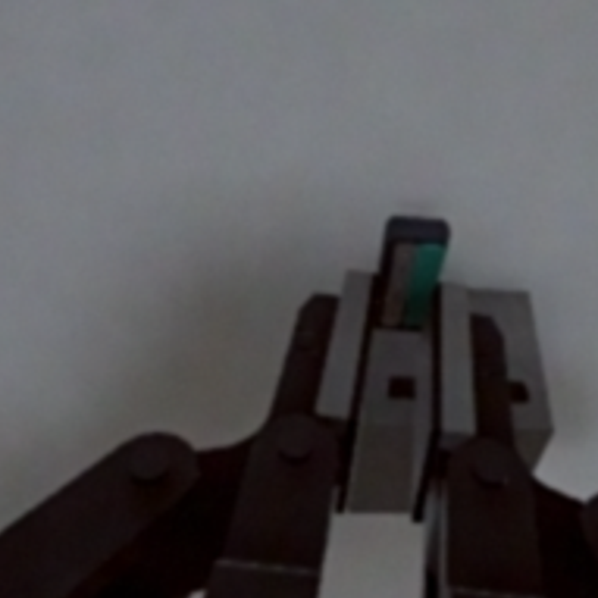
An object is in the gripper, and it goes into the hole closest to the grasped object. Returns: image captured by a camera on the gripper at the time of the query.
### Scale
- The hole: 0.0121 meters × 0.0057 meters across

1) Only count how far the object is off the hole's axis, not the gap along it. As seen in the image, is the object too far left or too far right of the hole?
Too far left
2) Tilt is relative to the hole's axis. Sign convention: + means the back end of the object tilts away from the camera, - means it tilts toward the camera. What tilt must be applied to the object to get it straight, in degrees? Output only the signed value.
+11
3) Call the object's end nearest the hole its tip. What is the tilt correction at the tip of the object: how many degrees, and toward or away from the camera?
11° toward the camera
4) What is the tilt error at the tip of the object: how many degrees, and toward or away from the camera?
11° away from the camera
